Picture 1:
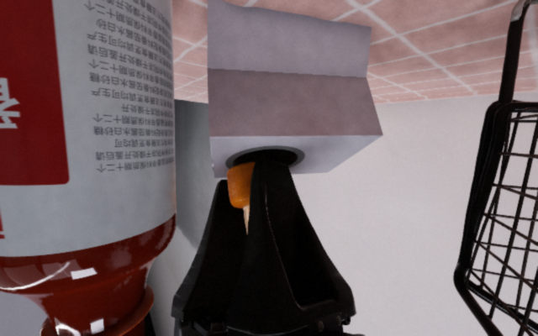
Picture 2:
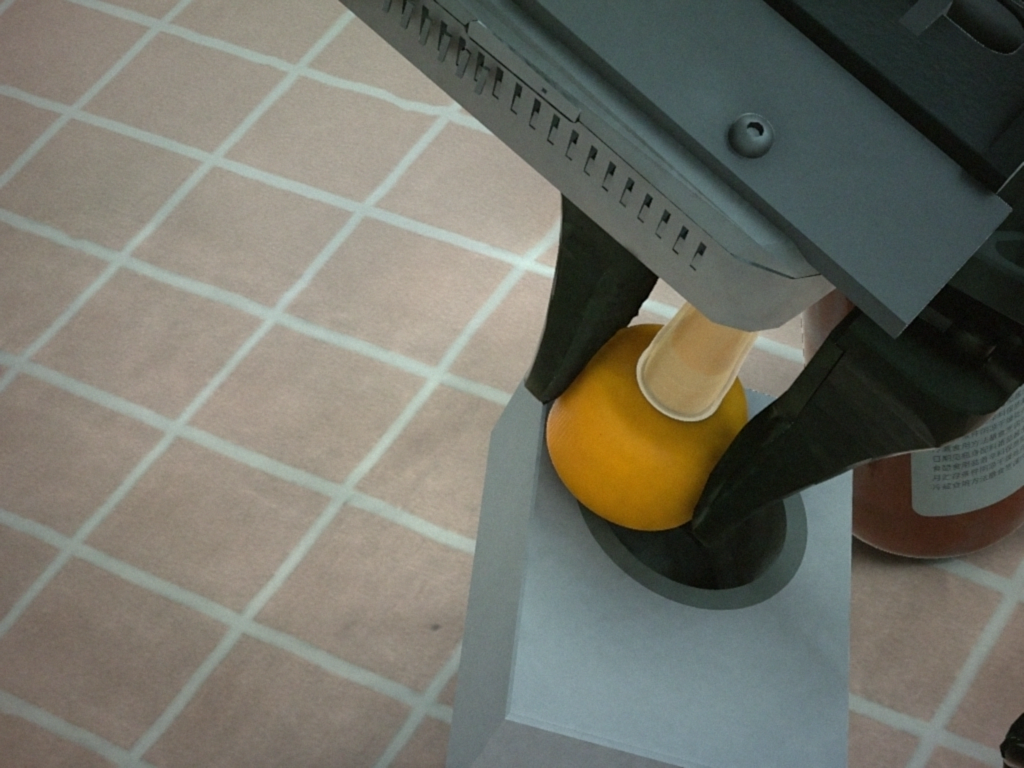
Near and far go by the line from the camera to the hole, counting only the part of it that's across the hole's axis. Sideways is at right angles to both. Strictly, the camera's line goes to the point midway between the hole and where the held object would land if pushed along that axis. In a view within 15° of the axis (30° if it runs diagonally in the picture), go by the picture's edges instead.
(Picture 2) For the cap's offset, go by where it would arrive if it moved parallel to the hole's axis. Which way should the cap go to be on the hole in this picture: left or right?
right

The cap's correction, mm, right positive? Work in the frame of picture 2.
13.6 mm
